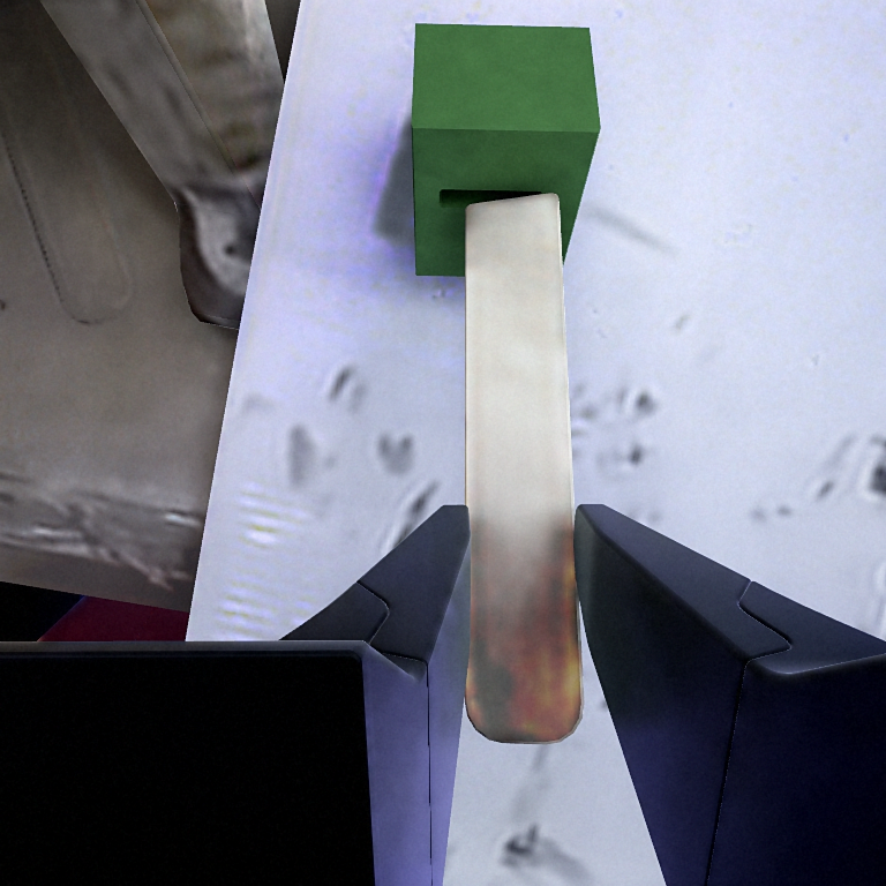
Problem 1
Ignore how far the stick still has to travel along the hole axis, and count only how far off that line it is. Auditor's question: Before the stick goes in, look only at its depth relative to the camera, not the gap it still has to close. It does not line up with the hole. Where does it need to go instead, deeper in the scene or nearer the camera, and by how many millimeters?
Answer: Deeper in the scene, 2 mm
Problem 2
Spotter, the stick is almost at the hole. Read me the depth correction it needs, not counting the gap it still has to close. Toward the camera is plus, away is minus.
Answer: -2 mm
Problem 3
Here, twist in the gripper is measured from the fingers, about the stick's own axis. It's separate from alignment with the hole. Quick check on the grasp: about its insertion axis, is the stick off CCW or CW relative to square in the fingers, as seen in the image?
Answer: CCW
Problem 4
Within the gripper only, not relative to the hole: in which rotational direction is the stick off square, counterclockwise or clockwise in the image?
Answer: Counterclockwise
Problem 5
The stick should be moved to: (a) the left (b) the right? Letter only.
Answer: a
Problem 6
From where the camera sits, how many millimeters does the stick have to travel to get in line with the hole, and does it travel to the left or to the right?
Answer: 4 mm, to the left
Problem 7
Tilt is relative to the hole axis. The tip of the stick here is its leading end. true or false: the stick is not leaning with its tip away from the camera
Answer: true
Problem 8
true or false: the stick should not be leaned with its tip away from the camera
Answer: false
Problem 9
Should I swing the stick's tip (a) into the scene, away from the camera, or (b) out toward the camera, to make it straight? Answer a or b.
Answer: a
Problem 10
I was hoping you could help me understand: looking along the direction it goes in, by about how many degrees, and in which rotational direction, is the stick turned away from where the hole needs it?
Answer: 14.0° counterclockwise
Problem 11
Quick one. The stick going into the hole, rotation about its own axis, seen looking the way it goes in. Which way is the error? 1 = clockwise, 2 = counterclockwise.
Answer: 2
